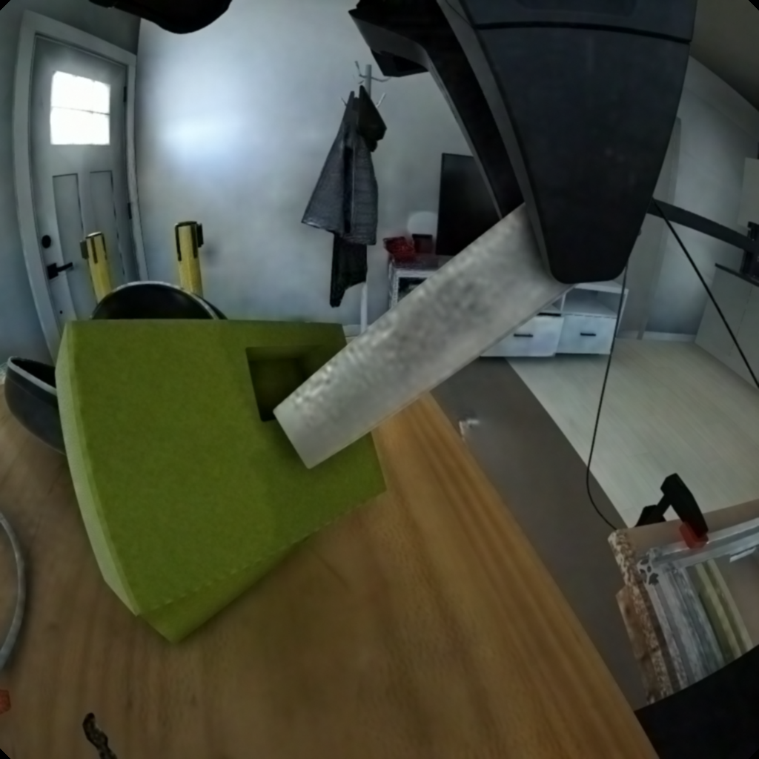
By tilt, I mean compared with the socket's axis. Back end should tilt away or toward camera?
toward

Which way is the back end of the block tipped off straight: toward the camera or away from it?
The back end is tipped away from the camera.

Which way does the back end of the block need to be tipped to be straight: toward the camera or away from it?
The back end needs to be tipped toward the camera.

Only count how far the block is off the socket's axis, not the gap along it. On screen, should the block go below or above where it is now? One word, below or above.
above

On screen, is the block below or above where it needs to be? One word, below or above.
below

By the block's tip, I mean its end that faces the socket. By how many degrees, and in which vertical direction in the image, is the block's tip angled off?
16.5° down

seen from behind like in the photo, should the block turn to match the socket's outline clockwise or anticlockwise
clockwise

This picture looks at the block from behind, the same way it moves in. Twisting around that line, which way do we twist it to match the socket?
Clockwise.

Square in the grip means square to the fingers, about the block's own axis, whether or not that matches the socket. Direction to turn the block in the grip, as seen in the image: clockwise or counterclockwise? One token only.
counterclockwise
